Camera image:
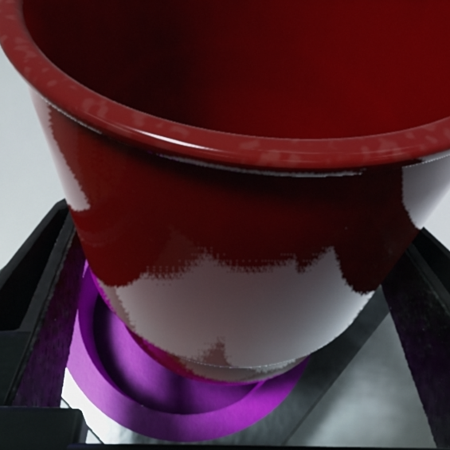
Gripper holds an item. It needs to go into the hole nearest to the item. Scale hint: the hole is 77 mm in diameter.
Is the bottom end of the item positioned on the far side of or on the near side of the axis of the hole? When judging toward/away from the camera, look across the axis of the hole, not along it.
far side
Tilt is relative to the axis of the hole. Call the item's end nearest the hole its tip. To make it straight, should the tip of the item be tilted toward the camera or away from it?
The tip should be tilted 13.6° away from the camera.
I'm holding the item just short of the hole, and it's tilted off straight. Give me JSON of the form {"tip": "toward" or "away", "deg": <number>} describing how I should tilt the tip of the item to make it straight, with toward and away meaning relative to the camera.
{"tip": "away", "deg": 13.6}
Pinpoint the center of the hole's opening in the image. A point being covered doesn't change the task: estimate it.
[186, 299]
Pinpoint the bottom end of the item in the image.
[223, 281]
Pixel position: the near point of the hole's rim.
[172, 414]
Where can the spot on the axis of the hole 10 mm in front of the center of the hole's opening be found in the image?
[186, 291]
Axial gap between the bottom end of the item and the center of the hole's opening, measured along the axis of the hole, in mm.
17.1 mm
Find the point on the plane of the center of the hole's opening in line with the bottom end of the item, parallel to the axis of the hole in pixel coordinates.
[220, 296]
